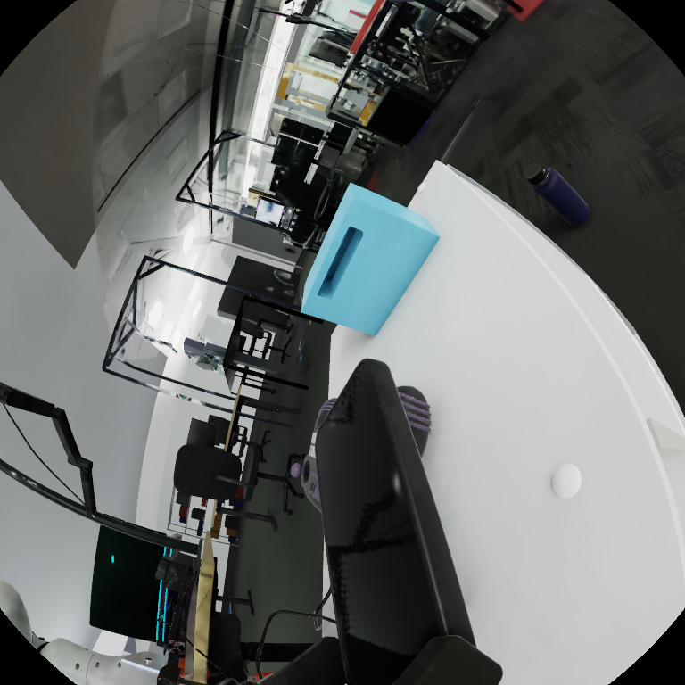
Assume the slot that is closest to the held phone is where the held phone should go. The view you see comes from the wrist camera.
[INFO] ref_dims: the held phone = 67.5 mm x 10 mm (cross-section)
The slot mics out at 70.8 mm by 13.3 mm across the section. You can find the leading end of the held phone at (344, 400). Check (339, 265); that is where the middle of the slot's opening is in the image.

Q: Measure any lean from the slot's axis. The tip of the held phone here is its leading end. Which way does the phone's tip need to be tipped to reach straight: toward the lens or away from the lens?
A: Toward the lens, by 4°.

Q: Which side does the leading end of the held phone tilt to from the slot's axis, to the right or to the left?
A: left

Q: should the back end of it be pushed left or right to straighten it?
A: left

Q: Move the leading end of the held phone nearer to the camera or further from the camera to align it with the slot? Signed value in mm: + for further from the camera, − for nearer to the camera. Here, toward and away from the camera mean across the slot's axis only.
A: 0.4

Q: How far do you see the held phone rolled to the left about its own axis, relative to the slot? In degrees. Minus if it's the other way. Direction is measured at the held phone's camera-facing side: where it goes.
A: 0

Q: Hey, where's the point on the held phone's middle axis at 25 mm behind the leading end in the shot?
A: (352, 444)

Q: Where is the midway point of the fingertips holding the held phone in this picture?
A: (403, 642)

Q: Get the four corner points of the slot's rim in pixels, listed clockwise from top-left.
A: (349, 225), (365, 232), (330, 299), (316, 295)

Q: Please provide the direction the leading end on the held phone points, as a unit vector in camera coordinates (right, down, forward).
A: [-0.14, -0.63, 0.77]

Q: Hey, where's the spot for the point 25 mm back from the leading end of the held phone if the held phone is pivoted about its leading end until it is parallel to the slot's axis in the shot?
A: (346, 446)

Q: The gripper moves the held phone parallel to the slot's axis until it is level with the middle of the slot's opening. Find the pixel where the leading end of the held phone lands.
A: (339, 264)
